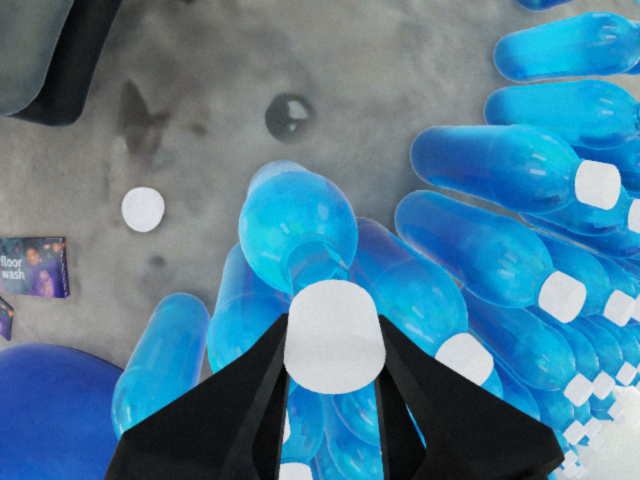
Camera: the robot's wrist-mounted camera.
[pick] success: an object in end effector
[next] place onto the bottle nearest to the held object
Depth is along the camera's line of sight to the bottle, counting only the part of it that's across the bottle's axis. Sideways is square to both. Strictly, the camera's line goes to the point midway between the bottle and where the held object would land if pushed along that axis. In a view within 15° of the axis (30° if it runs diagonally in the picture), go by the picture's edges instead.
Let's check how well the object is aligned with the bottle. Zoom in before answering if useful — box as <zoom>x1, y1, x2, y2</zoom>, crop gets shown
<zoom>220, 200, 420, 400</zoom>
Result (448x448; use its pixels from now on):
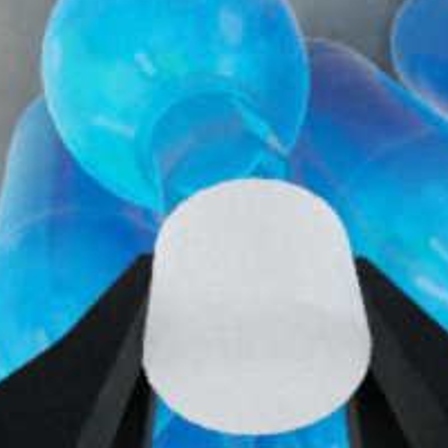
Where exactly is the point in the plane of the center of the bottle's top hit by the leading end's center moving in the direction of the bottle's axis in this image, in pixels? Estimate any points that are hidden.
(230, 207)
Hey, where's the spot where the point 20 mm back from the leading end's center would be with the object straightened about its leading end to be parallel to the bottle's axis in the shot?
(284, 333)
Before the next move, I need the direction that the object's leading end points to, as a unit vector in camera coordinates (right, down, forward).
[0.00, -0.44, 0.90]
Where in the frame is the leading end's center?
(252, 258)
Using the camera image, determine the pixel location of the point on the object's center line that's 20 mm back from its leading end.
(256, 351)
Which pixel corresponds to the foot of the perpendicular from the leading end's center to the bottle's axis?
(251, 246)
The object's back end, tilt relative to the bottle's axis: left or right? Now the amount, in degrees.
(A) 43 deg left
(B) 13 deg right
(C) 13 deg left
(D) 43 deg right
C
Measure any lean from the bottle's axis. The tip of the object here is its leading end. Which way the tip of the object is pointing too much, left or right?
It points too much to the right.
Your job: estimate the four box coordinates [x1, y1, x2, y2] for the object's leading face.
[154, 178, 348, 326]
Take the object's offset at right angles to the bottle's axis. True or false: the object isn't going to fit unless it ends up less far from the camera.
True
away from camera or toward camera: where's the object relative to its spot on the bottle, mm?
away from camera, 2.2 mm
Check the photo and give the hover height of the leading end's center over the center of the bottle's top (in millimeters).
18.4 mm
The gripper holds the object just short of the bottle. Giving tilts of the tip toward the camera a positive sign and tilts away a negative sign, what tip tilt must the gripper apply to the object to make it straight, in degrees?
-5°
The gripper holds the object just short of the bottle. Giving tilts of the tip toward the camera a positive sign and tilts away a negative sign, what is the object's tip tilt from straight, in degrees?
+5°
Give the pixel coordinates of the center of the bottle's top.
(229, 195)
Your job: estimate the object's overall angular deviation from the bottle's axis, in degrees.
14 deg
